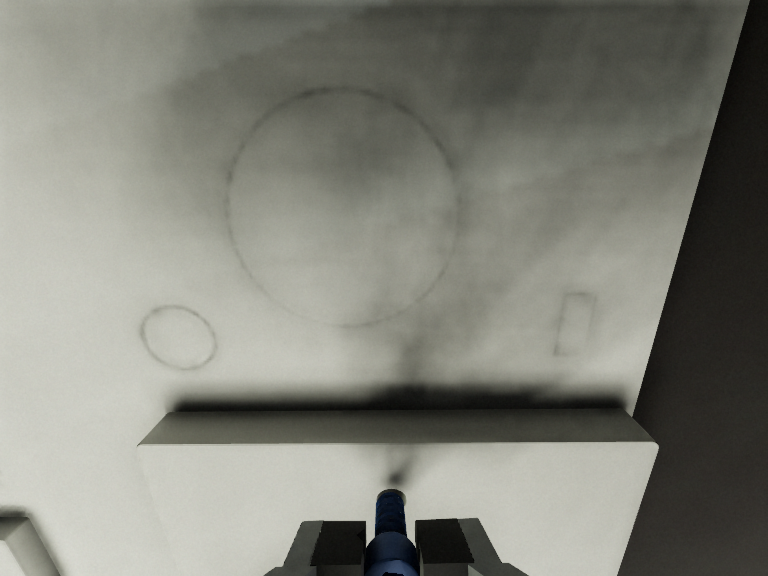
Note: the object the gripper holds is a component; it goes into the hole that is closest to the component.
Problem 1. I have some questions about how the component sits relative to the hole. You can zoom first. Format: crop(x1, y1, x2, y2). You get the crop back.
crop(310, 416, 470, 576)
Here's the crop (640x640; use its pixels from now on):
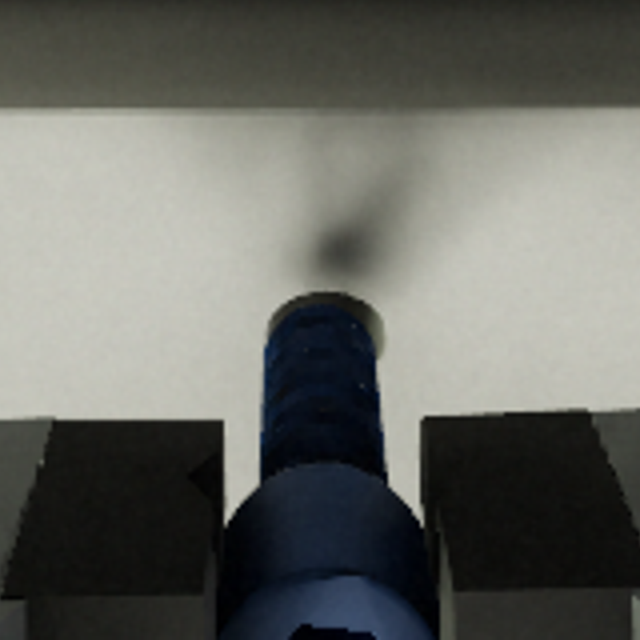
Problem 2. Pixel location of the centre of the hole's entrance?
[326, 338]
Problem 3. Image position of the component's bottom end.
[319, 358]
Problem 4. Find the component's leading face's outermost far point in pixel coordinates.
[319, 417]
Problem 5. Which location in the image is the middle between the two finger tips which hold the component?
[323, 530]
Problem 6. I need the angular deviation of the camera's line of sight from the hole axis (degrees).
53°
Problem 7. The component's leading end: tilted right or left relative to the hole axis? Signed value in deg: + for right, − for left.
0
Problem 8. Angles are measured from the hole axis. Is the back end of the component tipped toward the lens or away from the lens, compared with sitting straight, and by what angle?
Toward the lens, 23°
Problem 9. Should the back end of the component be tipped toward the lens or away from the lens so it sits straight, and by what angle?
Away from the lens, 23°
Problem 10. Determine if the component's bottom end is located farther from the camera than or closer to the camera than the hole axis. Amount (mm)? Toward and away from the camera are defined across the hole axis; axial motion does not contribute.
Closer, 4.0 mm
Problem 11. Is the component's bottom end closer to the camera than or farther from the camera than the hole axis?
Closer
